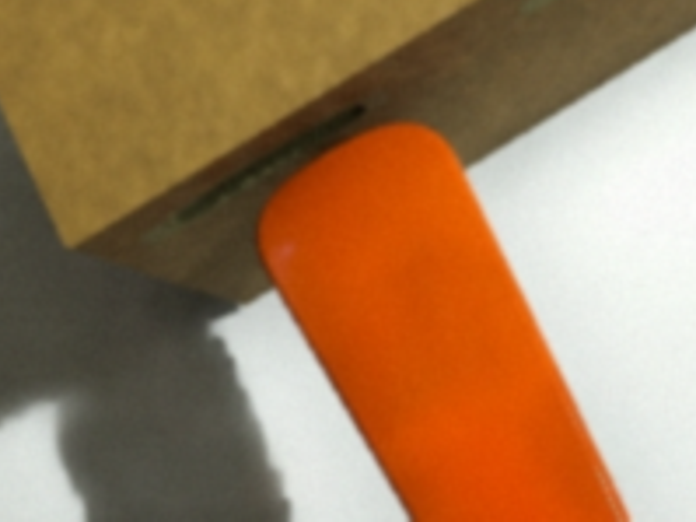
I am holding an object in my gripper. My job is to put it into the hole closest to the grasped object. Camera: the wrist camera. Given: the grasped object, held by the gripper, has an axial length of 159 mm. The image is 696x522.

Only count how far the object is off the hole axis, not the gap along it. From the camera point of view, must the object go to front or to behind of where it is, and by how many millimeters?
To front, 3.2 mm
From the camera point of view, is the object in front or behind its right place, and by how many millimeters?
Behind, 3.2 mm
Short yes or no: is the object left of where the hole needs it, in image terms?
No
